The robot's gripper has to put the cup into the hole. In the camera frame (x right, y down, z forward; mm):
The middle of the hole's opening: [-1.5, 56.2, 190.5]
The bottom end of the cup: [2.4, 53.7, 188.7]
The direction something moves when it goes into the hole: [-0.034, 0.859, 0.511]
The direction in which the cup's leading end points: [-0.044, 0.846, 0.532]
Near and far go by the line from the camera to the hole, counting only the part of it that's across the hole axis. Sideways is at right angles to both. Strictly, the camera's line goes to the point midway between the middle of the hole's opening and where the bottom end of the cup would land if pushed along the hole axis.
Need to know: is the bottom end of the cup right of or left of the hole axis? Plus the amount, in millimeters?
right, 3.8 mm
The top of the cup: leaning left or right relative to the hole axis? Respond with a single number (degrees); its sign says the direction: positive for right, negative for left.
1
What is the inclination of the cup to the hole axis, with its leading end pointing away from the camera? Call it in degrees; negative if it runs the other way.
1
